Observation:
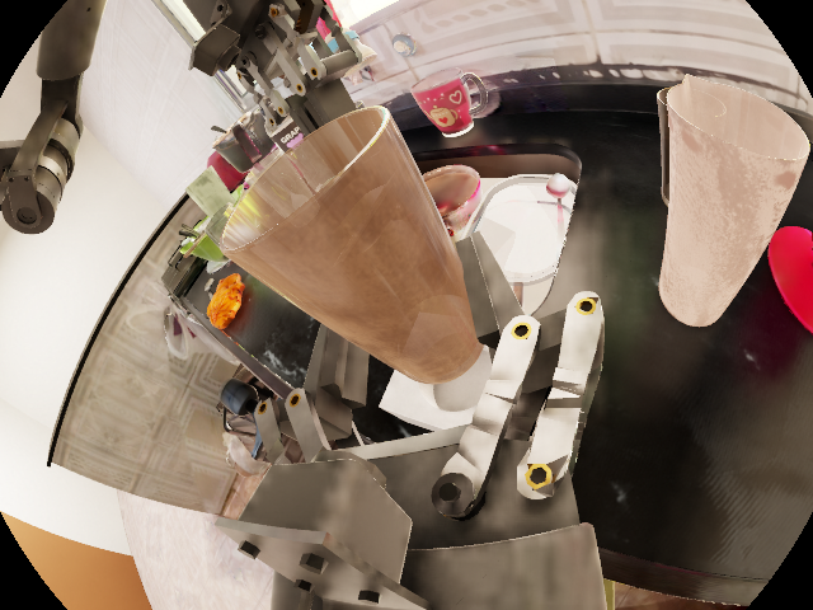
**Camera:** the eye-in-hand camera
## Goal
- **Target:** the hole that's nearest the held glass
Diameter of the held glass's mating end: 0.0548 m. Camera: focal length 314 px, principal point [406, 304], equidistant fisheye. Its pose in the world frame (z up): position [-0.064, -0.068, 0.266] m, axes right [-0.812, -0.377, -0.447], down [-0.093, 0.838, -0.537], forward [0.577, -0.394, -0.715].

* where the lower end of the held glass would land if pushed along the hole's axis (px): [466, 371]
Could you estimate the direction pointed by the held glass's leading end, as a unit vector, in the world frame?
[-0.01, -0.01, -1.00]
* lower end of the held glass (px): [440, 339]
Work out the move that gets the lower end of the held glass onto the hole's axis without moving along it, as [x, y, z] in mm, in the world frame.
[6.3, 0.1, 0.0]
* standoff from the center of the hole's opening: 4.61 cm
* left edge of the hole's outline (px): [418, 378]
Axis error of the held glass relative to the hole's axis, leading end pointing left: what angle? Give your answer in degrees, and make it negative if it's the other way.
-1
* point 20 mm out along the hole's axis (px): [446, 357]
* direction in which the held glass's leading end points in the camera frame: [0.46, 0.53, 0.72]
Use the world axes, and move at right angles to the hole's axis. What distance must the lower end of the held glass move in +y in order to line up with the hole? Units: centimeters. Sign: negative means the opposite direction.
0.01
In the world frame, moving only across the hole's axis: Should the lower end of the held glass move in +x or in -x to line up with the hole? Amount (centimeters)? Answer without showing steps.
0.63 cm +x
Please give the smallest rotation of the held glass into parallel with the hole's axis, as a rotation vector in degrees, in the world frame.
[1, -1, 0]
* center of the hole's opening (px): [457, 370]
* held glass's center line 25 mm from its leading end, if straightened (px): [420, 315]
